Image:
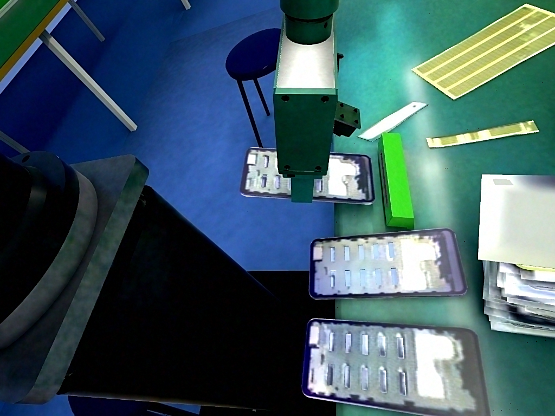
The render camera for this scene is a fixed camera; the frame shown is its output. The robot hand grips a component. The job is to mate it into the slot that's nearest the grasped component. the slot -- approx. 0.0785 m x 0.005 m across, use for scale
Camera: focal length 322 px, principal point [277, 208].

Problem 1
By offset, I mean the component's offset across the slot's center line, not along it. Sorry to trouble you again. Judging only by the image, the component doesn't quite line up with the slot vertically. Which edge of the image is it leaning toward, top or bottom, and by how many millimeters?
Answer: Bottom, 3 mm

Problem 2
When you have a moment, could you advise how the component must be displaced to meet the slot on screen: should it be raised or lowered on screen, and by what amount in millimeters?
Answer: Raised, 3 mm
